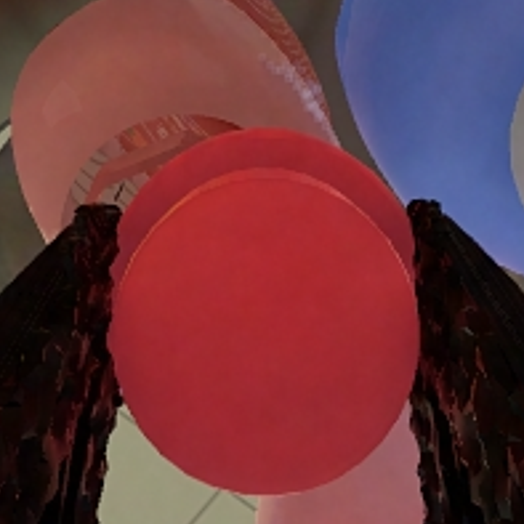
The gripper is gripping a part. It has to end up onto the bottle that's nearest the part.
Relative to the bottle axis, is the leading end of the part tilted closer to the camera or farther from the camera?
Farther

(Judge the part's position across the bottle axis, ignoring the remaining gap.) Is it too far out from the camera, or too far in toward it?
Too far in toward the camera, 1.0 mm.

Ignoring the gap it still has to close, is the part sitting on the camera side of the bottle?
Yes

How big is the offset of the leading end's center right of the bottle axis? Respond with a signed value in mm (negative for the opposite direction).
10.4

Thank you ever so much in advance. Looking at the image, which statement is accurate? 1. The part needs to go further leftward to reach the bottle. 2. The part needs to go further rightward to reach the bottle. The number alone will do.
1

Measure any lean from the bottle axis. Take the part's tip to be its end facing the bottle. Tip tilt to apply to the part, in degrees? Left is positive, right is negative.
+2°
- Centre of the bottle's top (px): (181, 263)
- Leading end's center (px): (264, 278)
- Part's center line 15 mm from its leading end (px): (265, 306)
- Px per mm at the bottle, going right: 7.9
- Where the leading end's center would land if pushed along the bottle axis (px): (263, 262)
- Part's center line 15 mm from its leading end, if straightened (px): (266, 341)
